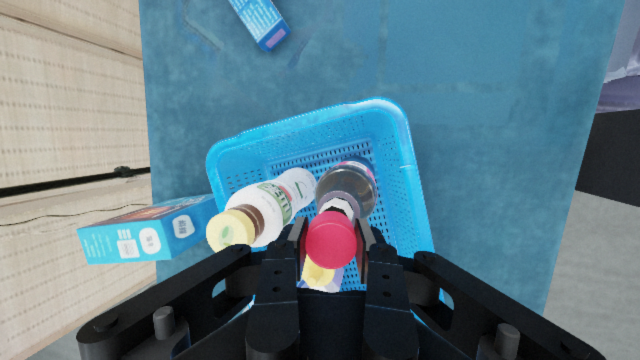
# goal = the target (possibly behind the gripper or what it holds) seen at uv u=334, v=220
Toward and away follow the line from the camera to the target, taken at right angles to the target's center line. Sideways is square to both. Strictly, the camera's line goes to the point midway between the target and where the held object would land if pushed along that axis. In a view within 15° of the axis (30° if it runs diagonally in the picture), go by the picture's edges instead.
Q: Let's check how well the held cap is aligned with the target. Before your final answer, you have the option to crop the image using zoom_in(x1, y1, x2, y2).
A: zoom_in(270, 180, 370, 280)
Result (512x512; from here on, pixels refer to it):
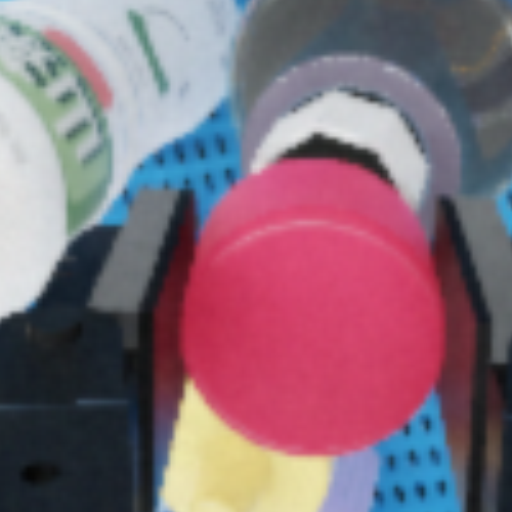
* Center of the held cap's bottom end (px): (312, 272)
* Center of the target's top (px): (327, 209)
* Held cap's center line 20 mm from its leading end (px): (312, 339)
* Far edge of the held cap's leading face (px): (269, 374)
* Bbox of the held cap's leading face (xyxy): [195, 158, 431, 382]
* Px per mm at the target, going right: 7.3
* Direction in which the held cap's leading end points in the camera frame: [0.04, -0.17, 0.99]
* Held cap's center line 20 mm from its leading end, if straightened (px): (284, 339)
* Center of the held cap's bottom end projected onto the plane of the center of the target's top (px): (328, 234)
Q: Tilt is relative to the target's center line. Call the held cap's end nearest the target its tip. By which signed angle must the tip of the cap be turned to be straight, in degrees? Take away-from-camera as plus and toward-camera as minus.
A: -4°
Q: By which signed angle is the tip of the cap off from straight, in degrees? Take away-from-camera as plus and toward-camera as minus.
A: +4°
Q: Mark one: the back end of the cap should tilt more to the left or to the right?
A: left
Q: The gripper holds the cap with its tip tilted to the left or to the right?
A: The tip is tilted to the left.
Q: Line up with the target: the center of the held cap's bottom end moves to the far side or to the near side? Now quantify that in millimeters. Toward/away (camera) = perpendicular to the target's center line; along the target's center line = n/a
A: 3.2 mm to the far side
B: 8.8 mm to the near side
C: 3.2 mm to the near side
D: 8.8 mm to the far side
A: C
